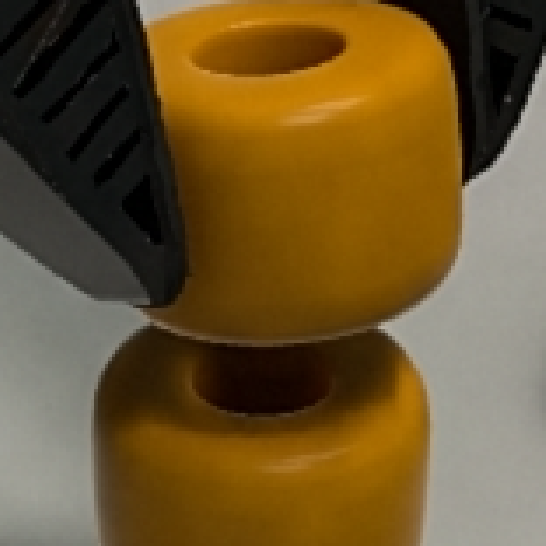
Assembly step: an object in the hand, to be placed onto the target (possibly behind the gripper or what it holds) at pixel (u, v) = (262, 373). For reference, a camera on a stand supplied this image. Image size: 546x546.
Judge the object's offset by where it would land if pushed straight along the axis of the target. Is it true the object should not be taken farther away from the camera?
No
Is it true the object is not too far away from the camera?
Yes
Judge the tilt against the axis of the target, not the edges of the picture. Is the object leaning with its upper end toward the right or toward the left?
Its upper end is leaning toward the left.
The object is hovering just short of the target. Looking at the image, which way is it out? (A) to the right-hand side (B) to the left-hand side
A
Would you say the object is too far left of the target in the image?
No
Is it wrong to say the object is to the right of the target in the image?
No
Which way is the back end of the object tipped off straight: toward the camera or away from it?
The back end is tipped away from the camera.
